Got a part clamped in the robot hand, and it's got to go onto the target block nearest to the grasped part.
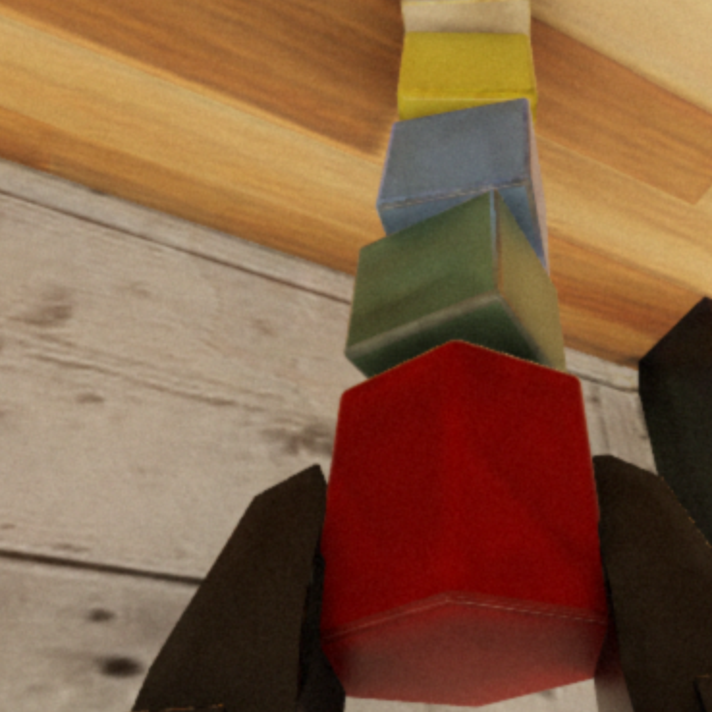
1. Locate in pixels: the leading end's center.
[465, 422]
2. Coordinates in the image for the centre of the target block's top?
[461, 378]
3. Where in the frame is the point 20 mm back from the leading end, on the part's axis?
[470, 530]
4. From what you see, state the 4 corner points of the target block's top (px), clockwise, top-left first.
[339, 358], [501, 291], [572, 396], [430, 446]
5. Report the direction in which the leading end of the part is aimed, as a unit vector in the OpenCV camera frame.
[-0.07, -0.76, 0.65]
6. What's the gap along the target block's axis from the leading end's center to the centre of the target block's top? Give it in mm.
7 mm
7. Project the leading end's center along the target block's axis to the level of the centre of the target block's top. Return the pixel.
[464, 388]
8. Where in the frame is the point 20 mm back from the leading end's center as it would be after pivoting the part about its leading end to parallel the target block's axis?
[469, 529]
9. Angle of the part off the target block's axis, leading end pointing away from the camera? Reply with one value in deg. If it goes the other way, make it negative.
-1
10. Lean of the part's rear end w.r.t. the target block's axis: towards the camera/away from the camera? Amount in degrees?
away, 1 deg
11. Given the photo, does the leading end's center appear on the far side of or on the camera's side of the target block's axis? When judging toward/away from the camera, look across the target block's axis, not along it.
far side
